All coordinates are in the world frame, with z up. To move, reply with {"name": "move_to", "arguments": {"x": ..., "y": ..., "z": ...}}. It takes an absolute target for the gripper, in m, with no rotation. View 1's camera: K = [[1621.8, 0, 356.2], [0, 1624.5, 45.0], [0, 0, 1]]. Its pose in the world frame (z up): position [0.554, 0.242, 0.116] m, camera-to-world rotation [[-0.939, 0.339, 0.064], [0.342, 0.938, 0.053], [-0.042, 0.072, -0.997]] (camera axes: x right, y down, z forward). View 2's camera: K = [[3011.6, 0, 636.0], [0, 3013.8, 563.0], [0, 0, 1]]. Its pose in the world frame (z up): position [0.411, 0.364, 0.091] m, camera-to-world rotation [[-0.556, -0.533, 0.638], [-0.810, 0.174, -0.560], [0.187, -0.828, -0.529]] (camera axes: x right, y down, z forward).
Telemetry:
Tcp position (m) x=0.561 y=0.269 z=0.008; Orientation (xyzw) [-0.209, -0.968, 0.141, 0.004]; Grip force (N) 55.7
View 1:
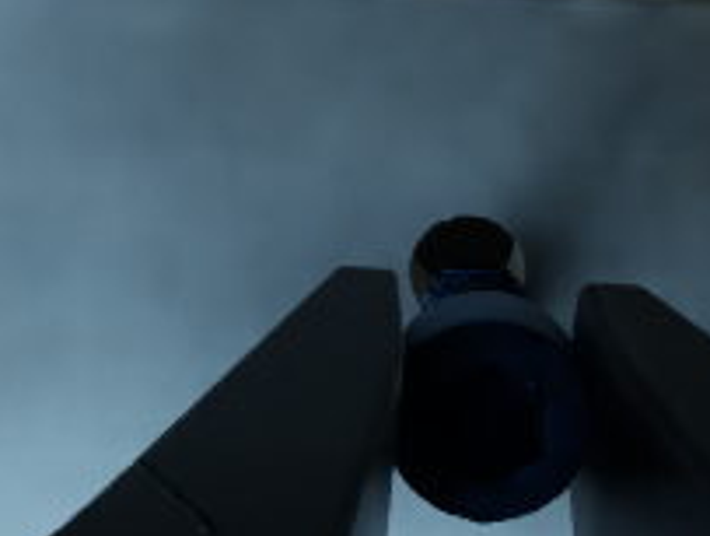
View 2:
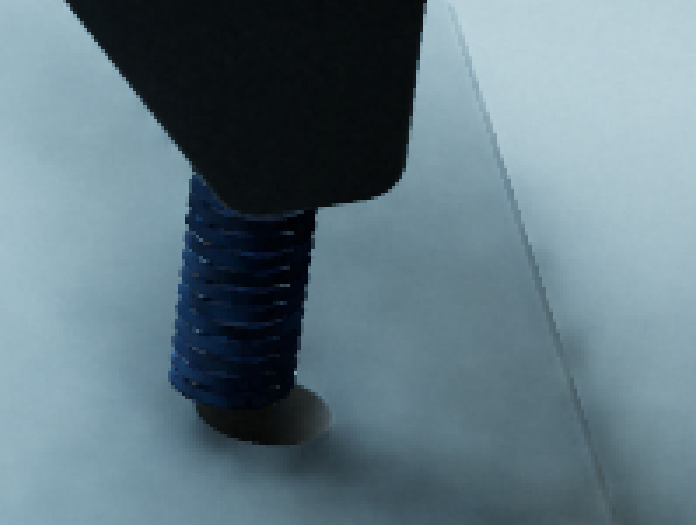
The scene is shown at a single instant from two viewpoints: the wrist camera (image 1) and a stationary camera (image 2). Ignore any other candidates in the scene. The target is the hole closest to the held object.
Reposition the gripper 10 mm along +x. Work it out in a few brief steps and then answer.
Now at x=0.561 y=0.269 z=0.008
Move by x=0.010 y=0.000 z=0.000
x: 0.561 + 0.010 = 0.571
y: 0.269 + 0.000 = 0.269
z: 0.008 + 0.000 = 0.008
So: {"name": "move_to", "arguments": {"x": 0.571, "y": 0.269, "z": 0.008}}

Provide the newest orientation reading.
[-0.209, -0.968, 0.141, 0.004]
